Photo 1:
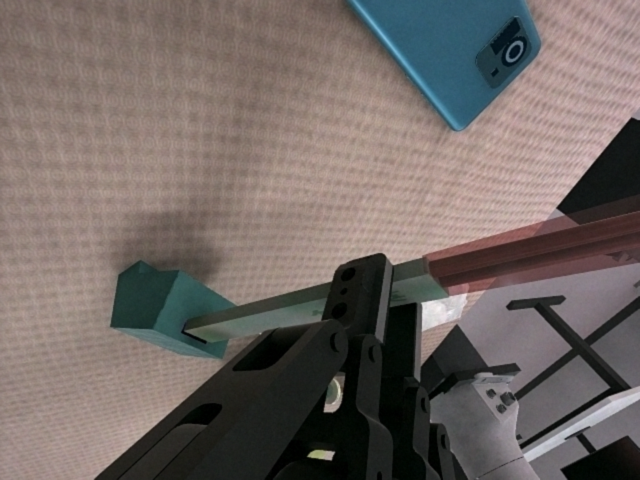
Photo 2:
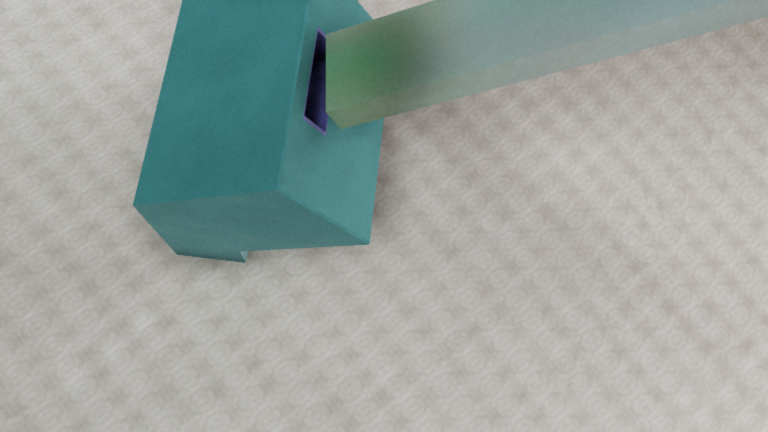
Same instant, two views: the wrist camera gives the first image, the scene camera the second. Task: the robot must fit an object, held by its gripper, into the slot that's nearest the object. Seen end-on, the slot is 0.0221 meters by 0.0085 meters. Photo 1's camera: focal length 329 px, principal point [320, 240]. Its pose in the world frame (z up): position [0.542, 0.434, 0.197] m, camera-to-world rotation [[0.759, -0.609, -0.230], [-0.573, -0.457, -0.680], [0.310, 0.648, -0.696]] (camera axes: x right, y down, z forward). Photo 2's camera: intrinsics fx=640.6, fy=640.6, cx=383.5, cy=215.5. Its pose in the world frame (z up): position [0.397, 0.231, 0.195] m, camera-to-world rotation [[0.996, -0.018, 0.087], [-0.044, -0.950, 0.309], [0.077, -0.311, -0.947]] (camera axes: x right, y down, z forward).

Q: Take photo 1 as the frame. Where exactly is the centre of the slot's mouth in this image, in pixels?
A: [196, 332]
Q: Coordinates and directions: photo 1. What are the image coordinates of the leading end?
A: [199, 331]
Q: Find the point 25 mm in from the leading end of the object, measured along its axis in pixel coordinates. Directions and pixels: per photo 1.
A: [224, 325]
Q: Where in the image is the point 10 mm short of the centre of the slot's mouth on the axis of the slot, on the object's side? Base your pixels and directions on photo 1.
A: [207, 332]
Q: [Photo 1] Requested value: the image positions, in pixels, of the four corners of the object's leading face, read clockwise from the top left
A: [187, 319], [214, 331], [210, 342], [183, 331]
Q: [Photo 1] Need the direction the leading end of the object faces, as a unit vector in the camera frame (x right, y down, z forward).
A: [-0.79, 0.28, 0.54]
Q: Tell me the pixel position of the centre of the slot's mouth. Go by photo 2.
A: [321, 81]
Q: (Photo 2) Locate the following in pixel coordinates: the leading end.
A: [332, 81]
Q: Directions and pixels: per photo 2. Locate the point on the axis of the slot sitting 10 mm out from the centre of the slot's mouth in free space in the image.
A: [358, 73]
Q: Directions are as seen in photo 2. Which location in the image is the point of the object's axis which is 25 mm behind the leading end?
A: [435, 51]
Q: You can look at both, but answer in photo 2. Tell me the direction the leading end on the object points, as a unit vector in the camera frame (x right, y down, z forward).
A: [-0.93, 0.19, 0.32]
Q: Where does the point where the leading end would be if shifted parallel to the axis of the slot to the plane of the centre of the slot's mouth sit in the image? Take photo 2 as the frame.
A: [323, 83]
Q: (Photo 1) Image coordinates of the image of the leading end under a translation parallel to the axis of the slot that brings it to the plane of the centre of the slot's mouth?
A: [196, 331]
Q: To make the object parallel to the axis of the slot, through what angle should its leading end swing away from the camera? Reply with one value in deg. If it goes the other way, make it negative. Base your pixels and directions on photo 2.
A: 11.1
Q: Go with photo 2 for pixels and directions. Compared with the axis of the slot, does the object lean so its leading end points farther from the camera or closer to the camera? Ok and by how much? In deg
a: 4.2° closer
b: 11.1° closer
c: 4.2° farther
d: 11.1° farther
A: b
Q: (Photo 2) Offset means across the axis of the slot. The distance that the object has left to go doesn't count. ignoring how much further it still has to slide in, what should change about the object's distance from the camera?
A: make it closer
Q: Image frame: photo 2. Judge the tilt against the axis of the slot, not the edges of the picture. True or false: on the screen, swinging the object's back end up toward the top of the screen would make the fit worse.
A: True
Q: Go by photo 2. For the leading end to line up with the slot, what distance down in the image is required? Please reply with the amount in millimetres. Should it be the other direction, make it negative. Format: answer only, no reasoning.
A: -0.5
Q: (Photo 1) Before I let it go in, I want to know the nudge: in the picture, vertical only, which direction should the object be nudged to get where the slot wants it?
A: Down
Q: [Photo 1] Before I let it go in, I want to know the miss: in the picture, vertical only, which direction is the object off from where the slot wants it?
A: Up
